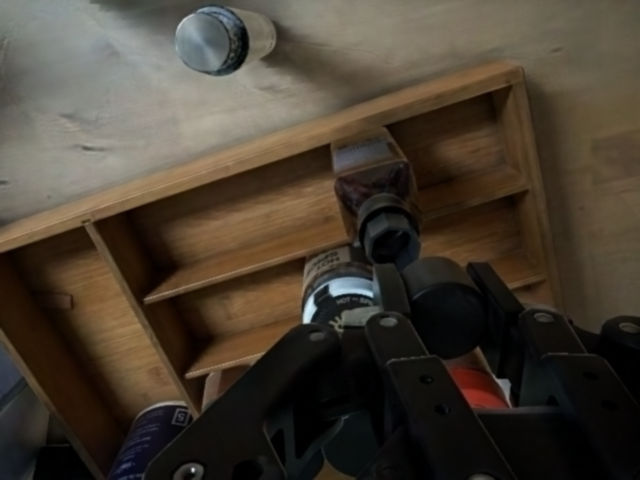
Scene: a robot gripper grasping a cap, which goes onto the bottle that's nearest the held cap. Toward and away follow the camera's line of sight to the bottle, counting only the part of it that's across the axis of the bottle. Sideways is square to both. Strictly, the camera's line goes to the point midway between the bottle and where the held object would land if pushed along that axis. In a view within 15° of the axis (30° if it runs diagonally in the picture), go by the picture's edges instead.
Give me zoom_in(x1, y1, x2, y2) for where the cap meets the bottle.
zoom_in(320, 210, 470, 360)
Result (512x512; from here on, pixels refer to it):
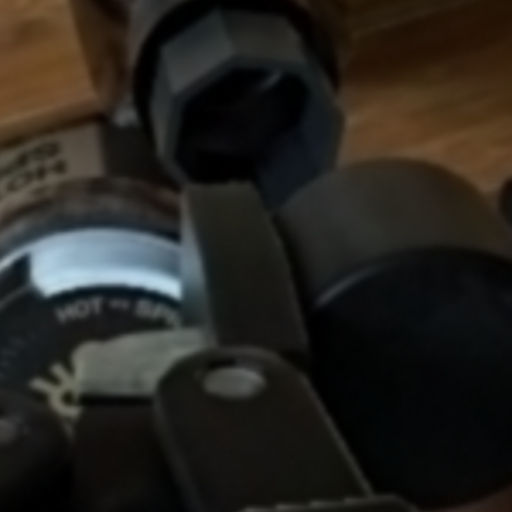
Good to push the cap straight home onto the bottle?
No. Move the cap 7.5 mm left and 3.2 mm closer to the camera. Then slide it straight on.
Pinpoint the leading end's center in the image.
(381, 277)
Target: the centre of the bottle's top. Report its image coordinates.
(253, 140)
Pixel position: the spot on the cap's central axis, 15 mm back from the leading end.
(416, 356)
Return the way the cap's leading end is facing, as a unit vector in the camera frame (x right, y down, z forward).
[-0.01, -0.38, 0.93]
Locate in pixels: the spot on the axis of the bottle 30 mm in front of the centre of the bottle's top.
(293, 263)
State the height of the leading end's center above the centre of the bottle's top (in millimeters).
32.8
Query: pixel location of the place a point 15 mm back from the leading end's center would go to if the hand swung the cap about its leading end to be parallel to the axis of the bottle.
(415, 358)
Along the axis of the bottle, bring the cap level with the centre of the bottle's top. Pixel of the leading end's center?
(323, 141)
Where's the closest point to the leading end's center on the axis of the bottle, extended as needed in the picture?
(298, 276)
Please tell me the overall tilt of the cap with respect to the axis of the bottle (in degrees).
1
